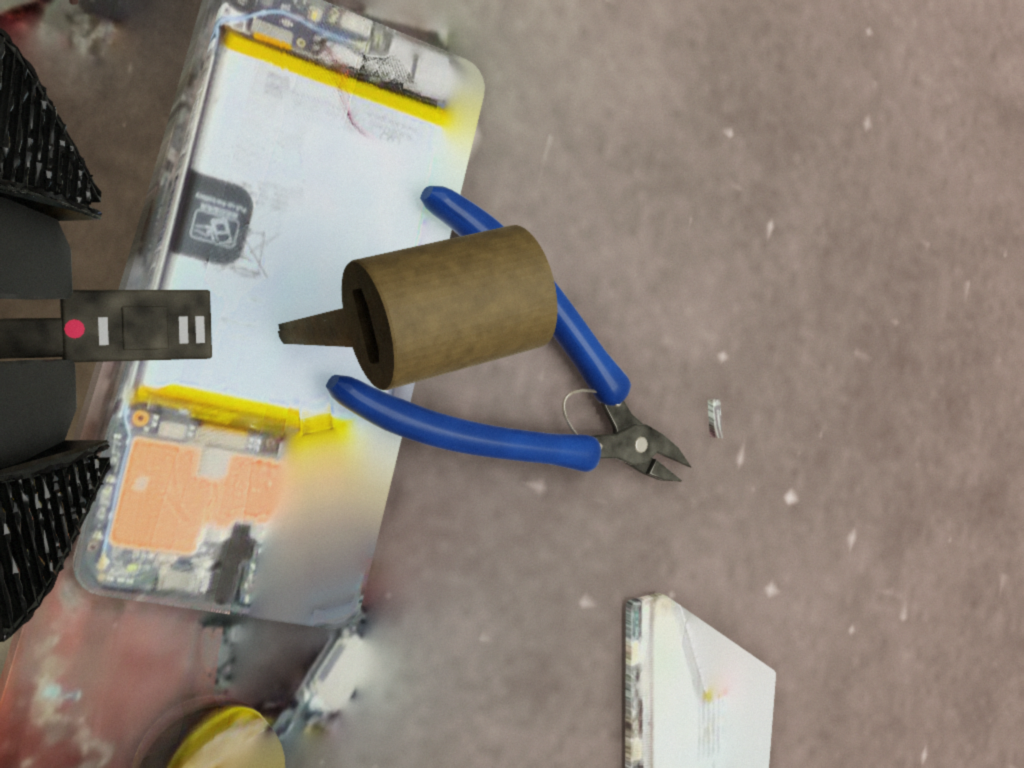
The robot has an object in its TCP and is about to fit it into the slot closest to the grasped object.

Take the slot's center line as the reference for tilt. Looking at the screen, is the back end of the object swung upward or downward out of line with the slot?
upward

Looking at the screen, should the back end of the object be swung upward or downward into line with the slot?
downward

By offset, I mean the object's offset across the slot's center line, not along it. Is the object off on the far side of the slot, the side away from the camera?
No

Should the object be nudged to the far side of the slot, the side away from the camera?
Yes

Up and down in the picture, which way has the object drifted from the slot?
Up

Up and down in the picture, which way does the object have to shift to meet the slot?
Down

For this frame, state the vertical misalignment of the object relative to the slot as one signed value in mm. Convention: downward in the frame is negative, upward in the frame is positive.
+8 mm
